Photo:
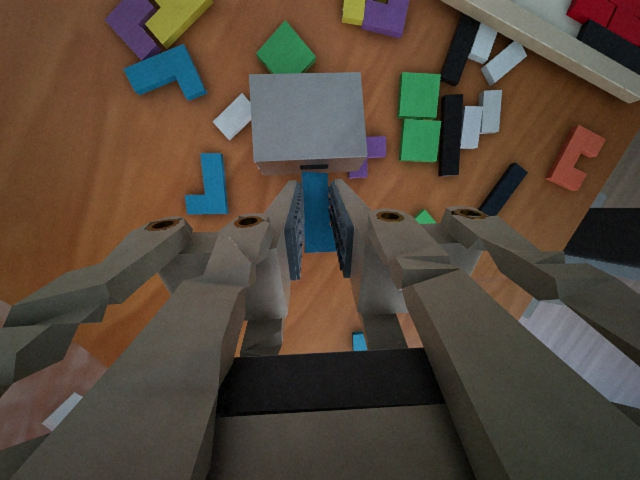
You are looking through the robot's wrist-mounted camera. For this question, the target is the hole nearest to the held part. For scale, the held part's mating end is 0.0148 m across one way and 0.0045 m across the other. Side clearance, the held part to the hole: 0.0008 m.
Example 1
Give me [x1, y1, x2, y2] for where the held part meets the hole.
[260, 130, 380, 250]
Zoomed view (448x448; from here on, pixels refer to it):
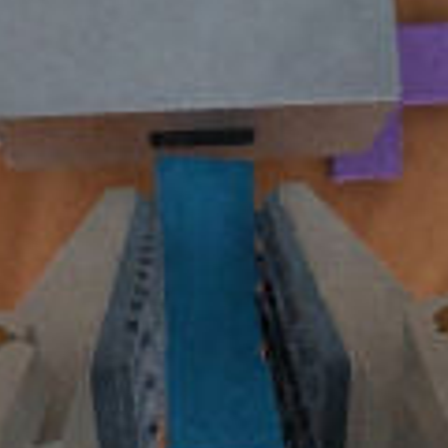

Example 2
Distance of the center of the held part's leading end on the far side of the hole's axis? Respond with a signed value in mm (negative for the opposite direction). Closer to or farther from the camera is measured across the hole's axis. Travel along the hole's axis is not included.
-0.2

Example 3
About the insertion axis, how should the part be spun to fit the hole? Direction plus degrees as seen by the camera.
CCW 14°

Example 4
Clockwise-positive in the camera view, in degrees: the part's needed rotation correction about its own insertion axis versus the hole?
-14°

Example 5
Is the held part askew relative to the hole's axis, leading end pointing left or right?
Right

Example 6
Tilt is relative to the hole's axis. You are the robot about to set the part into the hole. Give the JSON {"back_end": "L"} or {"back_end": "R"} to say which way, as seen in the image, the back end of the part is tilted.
{"back_end": "L"}

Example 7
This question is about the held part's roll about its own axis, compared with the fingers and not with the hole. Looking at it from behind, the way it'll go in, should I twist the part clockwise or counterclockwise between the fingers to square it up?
counterclockwise

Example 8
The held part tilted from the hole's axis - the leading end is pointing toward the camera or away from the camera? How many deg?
0 degrees

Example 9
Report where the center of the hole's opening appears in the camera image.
(202, 138)

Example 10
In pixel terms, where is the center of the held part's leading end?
(203, 163)

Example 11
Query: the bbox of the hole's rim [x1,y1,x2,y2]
[148, 127, 257, 149]

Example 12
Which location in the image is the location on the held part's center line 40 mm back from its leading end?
(213, 425)

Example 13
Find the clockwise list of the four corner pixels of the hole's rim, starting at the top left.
(148, 132), (257, 127), (254, 144), (150, 149)

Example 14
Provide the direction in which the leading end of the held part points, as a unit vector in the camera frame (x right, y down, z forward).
[-0.04, -1.00, 0.05]

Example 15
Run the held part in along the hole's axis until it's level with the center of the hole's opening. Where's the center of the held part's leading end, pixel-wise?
(201, 137)

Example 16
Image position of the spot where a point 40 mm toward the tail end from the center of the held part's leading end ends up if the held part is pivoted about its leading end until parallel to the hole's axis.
(221, 424)

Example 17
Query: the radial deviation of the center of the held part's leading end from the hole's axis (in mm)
0.3 mm
